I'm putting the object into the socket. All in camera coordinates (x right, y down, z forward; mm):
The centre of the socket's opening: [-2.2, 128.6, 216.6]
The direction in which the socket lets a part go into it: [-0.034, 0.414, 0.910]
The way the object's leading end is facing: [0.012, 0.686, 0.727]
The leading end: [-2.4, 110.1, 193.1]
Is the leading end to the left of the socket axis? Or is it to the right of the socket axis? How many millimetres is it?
Left, 1 mm
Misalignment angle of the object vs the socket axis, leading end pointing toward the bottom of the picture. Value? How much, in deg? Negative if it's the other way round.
19
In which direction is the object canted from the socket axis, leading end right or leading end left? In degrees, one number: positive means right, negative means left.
3
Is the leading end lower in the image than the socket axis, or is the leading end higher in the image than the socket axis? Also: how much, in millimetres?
Higher, 7 mm
